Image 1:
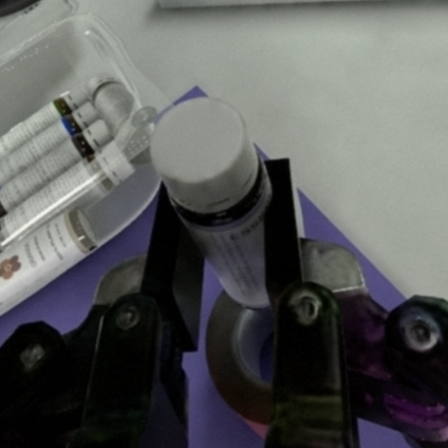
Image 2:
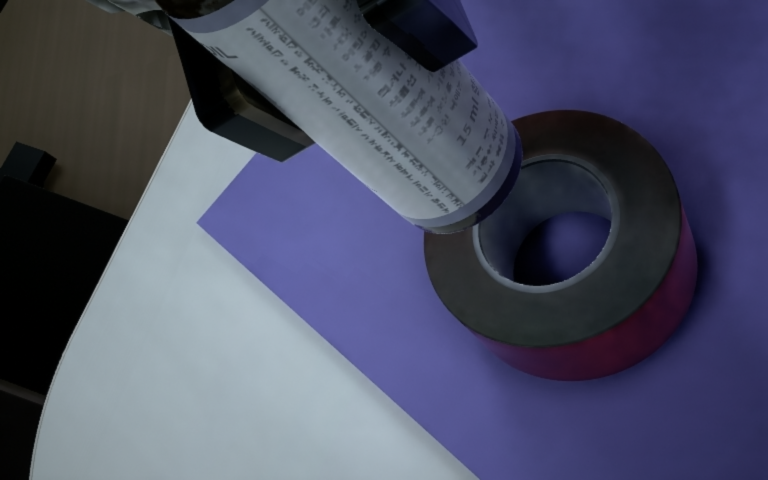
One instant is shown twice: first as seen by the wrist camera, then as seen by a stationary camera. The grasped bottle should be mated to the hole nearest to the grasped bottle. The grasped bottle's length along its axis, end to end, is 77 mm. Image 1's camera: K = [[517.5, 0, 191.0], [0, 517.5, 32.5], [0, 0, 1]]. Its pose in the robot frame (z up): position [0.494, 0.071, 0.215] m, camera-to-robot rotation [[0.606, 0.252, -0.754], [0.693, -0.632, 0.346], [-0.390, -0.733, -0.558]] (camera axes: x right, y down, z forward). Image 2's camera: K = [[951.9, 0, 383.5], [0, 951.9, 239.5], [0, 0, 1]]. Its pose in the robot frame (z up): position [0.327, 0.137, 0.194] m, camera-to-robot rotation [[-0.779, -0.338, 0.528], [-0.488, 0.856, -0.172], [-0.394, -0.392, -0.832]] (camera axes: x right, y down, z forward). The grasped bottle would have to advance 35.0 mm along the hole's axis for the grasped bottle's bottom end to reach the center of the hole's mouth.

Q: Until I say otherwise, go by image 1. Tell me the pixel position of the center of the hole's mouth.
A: (274, 336)
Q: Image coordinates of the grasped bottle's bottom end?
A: (258, 271)
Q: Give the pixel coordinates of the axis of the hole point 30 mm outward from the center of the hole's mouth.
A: (245, 297)
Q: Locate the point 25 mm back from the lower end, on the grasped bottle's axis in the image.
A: (243, 238)
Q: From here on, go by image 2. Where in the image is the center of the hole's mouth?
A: (542, 221)
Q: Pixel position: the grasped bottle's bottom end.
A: (461, 174)
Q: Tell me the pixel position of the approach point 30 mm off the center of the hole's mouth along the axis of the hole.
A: (498, 149)
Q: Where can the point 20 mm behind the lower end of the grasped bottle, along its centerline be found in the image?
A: (398, 109)
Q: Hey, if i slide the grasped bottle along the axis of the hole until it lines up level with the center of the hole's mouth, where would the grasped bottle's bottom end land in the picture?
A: (519, 254)
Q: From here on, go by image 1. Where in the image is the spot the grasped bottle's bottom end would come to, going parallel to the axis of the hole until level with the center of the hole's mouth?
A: (290, 319)
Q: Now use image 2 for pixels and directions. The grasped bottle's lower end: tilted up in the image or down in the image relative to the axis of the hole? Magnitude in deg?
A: 5 deg down
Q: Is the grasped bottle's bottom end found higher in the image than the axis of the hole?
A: no
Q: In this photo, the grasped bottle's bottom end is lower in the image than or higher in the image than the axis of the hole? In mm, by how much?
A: 6.3 mm lower
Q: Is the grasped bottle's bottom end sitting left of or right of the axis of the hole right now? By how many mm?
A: 5.1 mm left
